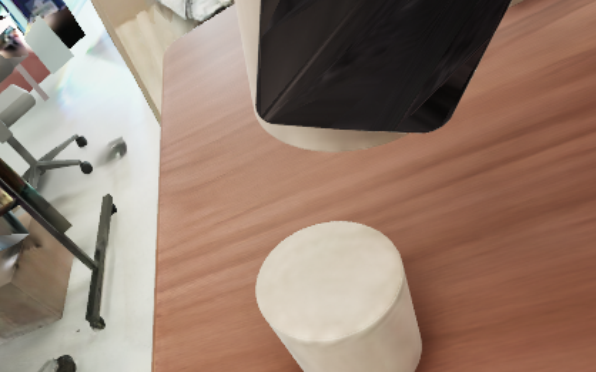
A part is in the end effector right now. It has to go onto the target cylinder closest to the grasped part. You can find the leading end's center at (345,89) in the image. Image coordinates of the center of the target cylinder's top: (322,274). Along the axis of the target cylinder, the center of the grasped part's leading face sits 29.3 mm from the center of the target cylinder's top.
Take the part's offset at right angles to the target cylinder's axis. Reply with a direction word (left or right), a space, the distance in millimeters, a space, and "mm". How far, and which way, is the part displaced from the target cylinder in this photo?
right 13.6 mm
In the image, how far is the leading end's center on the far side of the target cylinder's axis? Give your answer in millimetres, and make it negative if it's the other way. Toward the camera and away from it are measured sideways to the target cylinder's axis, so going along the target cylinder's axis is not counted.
11.1
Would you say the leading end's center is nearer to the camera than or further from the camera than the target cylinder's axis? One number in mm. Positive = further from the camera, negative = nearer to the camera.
11.1
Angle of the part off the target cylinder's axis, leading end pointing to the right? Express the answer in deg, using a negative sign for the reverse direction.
-12
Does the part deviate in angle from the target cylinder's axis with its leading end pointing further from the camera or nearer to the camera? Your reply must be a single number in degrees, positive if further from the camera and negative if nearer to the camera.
7
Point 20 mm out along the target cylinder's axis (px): (290,206)
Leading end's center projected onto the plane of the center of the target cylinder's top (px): (377,213)
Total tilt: 14°
